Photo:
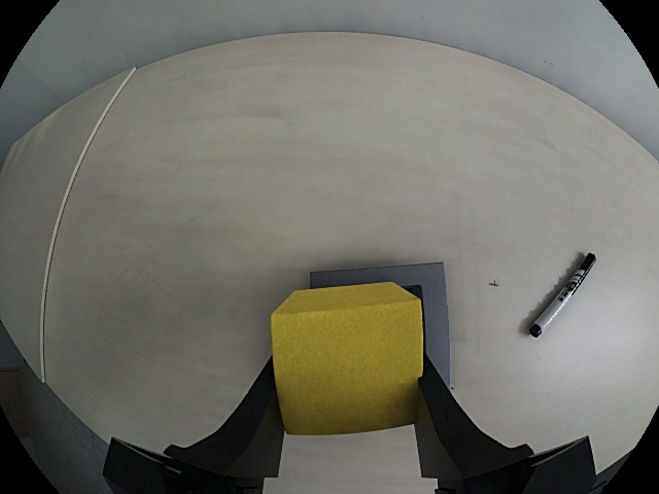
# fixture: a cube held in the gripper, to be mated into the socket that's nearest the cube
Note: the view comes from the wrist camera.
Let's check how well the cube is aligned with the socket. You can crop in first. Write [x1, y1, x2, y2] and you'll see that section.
[250, 244, 500, 494]
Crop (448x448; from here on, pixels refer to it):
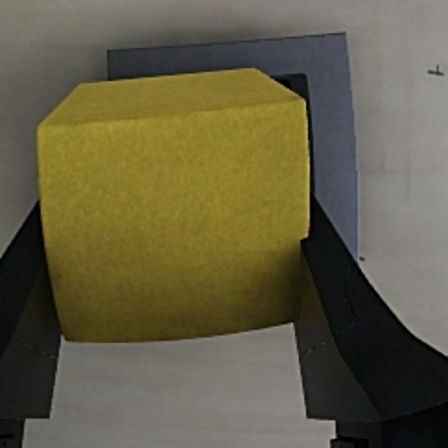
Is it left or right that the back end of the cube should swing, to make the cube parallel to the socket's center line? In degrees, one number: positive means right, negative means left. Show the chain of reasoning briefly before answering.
Leading end at (173, 161)
50 mm back along its center line: (177, 227)
If it were straight, that would be at (173, 183)
The difference has a component of 4.3 px right
At about 4.19 px/mm, that's 4.3 / 4.19 = 1.0 mm
Its back end leans asin(1.0 / 50) = 1° that way, so its leading end points left
=> -1
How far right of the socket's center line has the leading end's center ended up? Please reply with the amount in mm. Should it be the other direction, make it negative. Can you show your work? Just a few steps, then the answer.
Leading end at (173, 161), socket at (233, 160)
Gap along the axis ≈ 23.6 mm
Pushed straight in, it lands at (173, 154)
Its miss has a component of 60.7 px left
Scale that way ≈ 2.5 px/mm
Offset = 60.7 / 2.5 = 24.3 mm
=> -24.3
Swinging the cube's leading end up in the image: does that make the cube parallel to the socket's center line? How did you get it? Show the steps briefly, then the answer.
Leading end at (173, 161)
50 mm back along its center line: (177, 227)
If it were straight, that would be at (173, 183)
The difference has a component of 45.0 px down in the image
At about 3.97 px/mm, that's 45.0 / 3.97 = 11.3 mm
Its back end leans asin(11.3 / 50) = 13° that way, so its leading end points up in the image
=> no
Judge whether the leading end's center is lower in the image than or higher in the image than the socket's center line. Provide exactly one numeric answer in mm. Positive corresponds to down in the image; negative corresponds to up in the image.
-2.8
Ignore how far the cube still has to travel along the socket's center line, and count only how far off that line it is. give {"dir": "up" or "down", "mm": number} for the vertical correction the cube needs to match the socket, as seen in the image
{"dir": "down", "mm": 2.8}
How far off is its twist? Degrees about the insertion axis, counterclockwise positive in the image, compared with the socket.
+2
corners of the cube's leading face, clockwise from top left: (74, 82), (257, 66), (263, 227), (95, 241)
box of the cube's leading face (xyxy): [74, 66, 263, 241]
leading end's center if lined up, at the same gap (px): (242, 167)
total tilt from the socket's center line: 13°
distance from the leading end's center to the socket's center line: 24.4 mm
